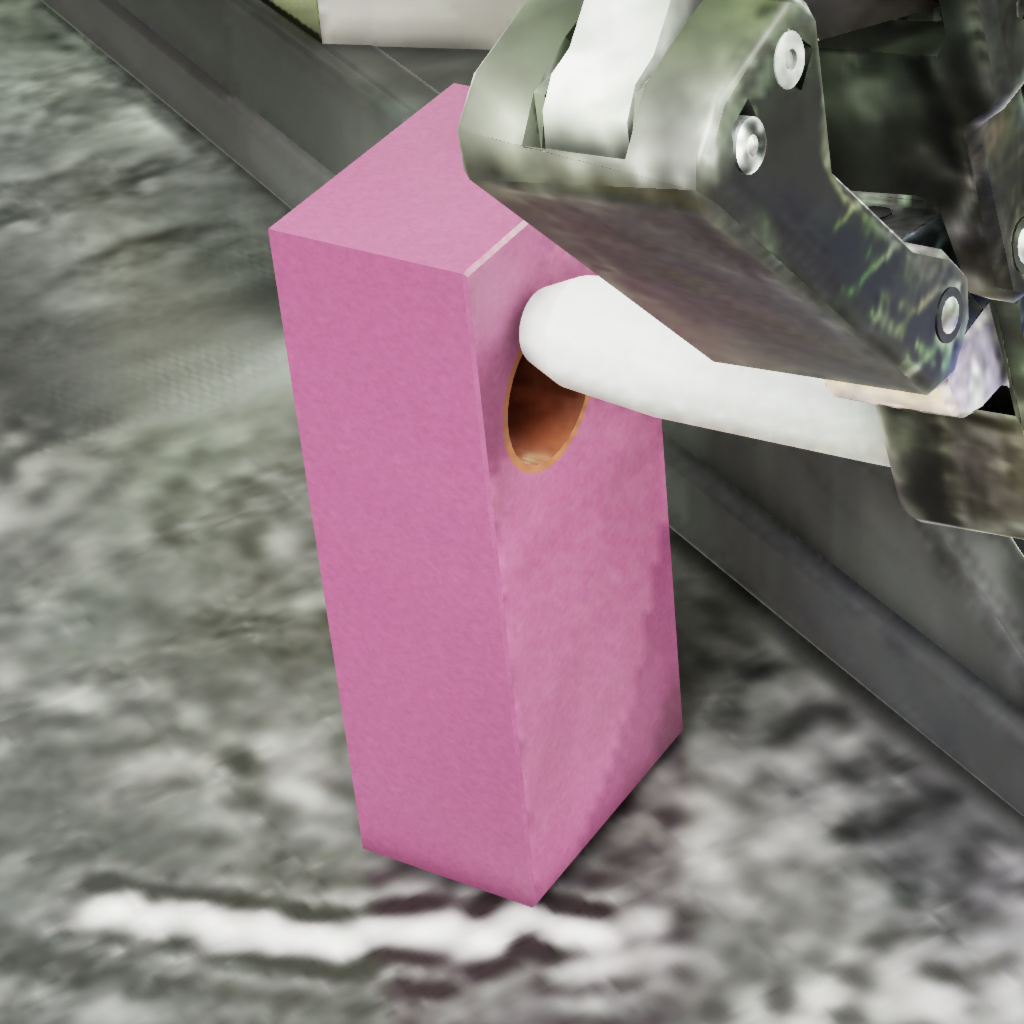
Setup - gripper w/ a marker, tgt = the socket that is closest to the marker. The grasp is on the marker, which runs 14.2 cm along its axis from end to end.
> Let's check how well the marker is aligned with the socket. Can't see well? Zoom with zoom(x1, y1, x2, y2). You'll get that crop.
zoom(360, 50, 790, 480)
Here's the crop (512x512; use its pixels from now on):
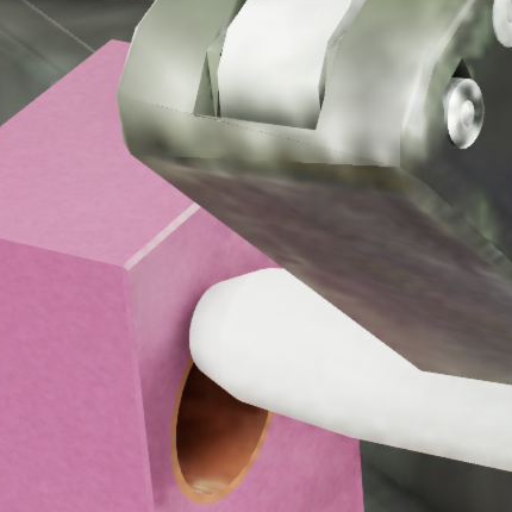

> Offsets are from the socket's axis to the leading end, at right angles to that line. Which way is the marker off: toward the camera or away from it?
Toward the camera, 9.3 mm.

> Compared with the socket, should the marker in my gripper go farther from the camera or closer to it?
It should go farther from the camera.

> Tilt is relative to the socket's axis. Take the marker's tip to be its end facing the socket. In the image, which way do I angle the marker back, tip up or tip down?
Tip up

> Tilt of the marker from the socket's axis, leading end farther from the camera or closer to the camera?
farther

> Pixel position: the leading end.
(213, 327)

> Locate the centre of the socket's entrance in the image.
(225, 404)

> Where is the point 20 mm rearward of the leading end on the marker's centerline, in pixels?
(365, 354)

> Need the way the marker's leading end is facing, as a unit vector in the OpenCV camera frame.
[-0.83, -0.18, 0.53]

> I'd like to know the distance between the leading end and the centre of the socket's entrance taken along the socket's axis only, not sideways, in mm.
1.0 mm

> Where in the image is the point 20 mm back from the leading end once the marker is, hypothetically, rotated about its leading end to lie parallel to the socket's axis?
(369, 364)

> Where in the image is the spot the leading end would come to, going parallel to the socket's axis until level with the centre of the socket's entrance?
(205, 325)
